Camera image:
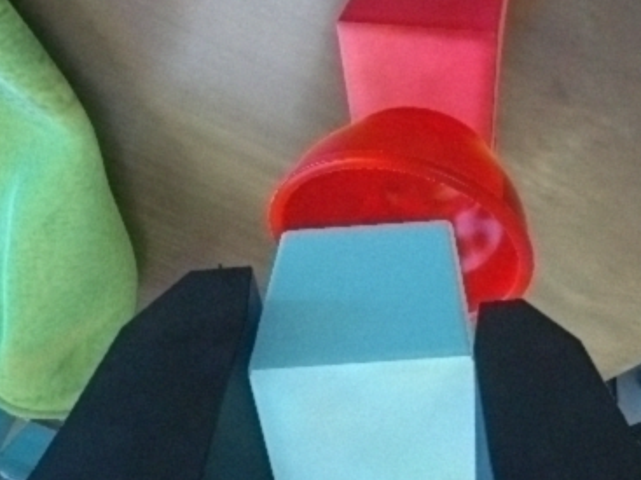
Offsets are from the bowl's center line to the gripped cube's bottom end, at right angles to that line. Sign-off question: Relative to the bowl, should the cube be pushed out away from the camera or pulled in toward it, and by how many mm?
Out away from the camera, 10.8 mm
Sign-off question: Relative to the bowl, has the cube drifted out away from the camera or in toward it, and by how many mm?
In toward the camera, 10.8 mm
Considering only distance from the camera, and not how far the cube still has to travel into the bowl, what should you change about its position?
Move it farther from the camera
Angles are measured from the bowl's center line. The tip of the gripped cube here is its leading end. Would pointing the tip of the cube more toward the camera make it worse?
No
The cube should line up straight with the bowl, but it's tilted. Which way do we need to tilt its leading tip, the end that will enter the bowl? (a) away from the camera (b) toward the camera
b
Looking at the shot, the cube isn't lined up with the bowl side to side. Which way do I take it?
Right
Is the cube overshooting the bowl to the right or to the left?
left
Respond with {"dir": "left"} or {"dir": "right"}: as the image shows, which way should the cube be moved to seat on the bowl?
{"dir": "right"}
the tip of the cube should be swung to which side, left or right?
right
